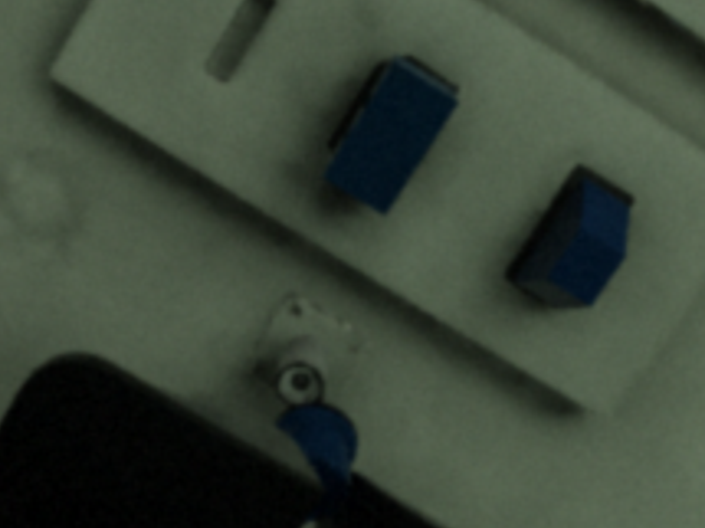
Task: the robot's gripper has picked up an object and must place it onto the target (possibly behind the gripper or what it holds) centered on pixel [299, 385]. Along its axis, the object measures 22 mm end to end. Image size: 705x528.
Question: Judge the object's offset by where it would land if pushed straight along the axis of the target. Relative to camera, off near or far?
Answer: Far
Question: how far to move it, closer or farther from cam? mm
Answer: closer, 5.0 mm
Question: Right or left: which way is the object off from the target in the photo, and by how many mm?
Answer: Right, 4.2 mm
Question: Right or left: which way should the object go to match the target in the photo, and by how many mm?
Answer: Left, 4.2 mm
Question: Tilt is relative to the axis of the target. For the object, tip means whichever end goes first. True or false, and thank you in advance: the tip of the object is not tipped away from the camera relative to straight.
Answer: True
